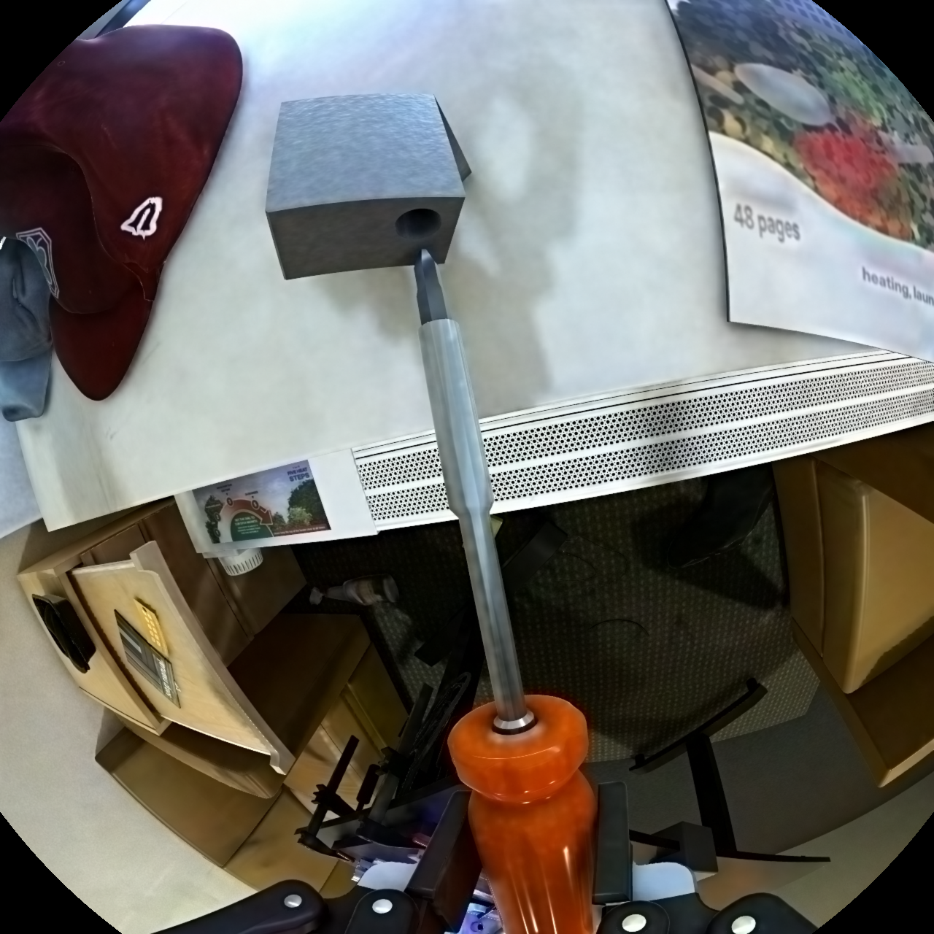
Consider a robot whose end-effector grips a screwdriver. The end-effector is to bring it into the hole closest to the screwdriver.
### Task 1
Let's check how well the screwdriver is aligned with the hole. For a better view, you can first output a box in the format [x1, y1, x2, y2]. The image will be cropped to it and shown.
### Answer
[320, 150, 520, 350]
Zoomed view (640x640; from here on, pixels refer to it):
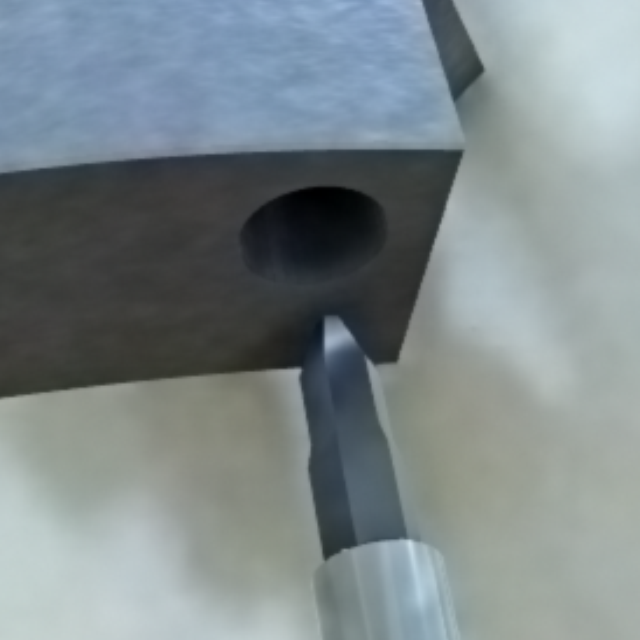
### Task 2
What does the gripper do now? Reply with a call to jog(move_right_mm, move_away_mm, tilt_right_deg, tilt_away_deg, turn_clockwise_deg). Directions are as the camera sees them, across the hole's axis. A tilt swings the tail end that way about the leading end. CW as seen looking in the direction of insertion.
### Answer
jog(0.1, -8.5, 0, 0, 0)
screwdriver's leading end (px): (329, 323)
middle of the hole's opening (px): (313, 237)
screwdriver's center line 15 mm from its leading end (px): (361, 489)
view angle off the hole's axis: 48.3 degrees
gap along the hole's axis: 1 mm
